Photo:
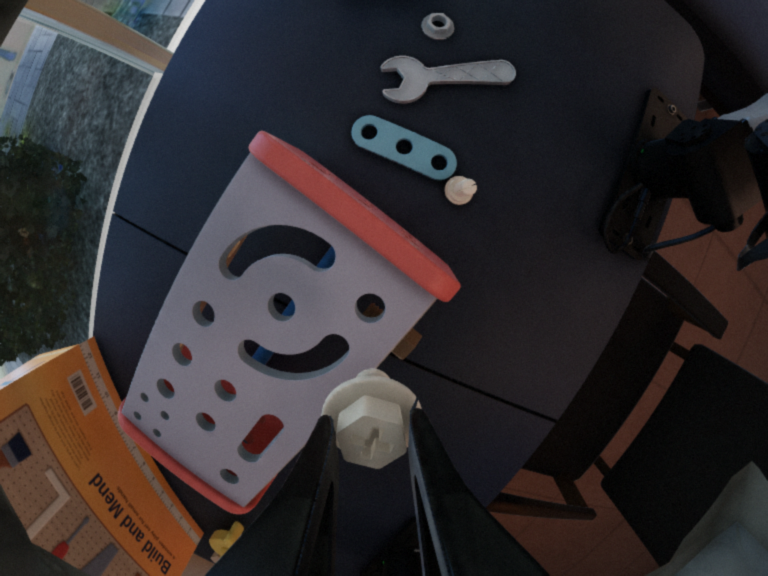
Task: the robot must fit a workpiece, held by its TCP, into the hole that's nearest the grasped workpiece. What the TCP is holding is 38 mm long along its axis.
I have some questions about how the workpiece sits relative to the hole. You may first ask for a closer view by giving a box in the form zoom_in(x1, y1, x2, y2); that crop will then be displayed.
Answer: zoom_in(270, 270, 510, 510)
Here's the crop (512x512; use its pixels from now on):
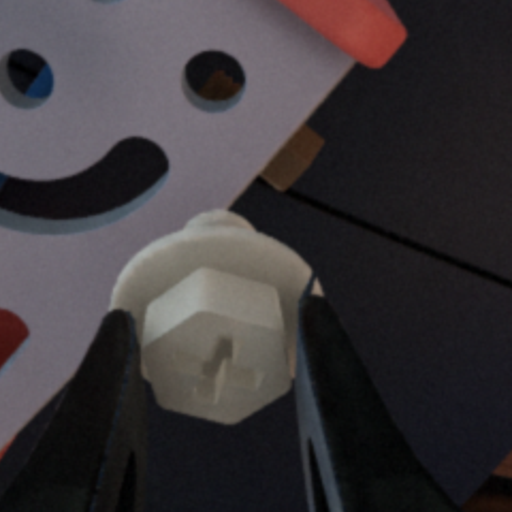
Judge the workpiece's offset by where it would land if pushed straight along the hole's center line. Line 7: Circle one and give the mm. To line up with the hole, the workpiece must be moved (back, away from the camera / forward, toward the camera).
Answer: Forward, toward the camera, 15.3 mm
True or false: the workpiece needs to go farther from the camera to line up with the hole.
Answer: False
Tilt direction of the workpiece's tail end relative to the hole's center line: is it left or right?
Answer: Right
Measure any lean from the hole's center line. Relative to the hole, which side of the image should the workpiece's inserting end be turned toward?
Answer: Right
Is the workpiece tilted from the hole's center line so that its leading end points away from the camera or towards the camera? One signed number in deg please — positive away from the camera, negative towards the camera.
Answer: -1
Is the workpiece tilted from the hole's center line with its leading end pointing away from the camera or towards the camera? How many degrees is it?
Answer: Towards, 1 deg
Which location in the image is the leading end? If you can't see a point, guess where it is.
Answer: (217, 237)
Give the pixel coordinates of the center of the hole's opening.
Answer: (213, 82)
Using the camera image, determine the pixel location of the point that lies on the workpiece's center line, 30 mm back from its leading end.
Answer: (215, 337)
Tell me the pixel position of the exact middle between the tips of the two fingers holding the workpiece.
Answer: (218, 328)
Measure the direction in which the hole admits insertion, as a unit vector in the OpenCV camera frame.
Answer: [0.04, -0.22, 0.97]
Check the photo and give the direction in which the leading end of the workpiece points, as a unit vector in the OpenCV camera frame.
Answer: [-0.02, -0.25, 0.97]
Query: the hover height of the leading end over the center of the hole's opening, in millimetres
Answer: 46.7 mm
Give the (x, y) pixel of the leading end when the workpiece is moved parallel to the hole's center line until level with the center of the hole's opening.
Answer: (230, 146)
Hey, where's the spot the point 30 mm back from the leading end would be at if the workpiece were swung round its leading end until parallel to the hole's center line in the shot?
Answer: (203, 332)
